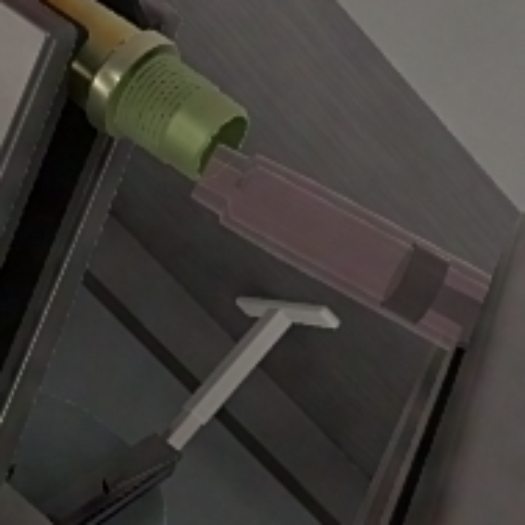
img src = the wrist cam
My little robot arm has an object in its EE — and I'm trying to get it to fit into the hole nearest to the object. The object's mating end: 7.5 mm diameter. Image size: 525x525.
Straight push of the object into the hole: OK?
Not yet. Tilt the object's tail end 7° toward the bottom of the picture and 20° toward the viewer, pivoting on its leading end. Shift the object 2.7 mm toward the top of the picture and 6.7 mm away from the viewer. Then guide it straight in.
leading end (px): (204, 170)
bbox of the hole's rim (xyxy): [198, 115, 246, 179]
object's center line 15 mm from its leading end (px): (352, 249)
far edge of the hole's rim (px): (233, 155)
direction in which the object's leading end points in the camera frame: [-0.88, -0.48, 0.02]
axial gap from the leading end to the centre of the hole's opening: 2.5 mm
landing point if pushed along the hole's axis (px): (184, 155)
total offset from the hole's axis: 7.2 mm
